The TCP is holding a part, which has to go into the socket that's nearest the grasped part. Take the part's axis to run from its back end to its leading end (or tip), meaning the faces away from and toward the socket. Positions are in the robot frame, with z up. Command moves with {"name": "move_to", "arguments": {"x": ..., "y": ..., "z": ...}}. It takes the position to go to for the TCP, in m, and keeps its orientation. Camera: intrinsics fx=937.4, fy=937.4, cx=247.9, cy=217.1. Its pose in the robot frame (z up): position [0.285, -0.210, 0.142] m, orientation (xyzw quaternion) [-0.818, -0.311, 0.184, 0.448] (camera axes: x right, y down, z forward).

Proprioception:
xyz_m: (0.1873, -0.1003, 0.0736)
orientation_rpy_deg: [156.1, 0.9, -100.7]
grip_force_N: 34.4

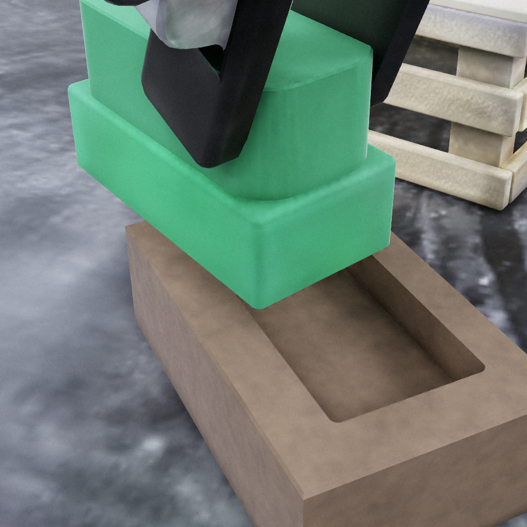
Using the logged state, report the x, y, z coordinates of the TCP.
(0.1873, -0.1003, 0.0736)
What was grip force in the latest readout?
34.4 N
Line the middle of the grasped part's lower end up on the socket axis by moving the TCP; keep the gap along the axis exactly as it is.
{"name": "move_to", "arguments": {"x": 0.2065, "y": -0.0907, "z": 0.0736}}
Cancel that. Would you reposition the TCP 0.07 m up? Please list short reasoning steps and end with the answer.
Now at (0.1873, -0.1003, 0.0736)
Move by (0.0000, 0.0000, 0.0700)
x: 0.1873 + 0.0000 = 0.1873
y: -0.1003 + 0.0000 = -0.1003
z: 0.0736 + 0.0700 = 0.1436
Final answer: {"name": "move_to", "arguments": {"x": 0.1873, "y": -0.1003, "z": 0.1436}}
